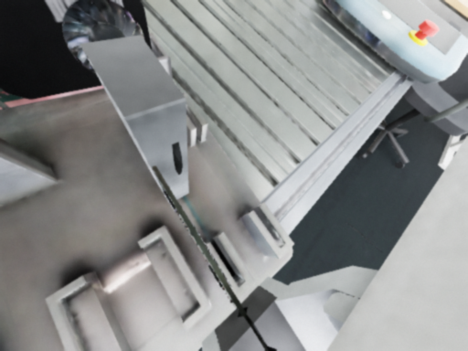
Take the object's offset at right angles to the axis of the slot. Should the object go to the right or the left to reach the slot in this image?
The right
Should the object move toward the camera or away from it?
toward
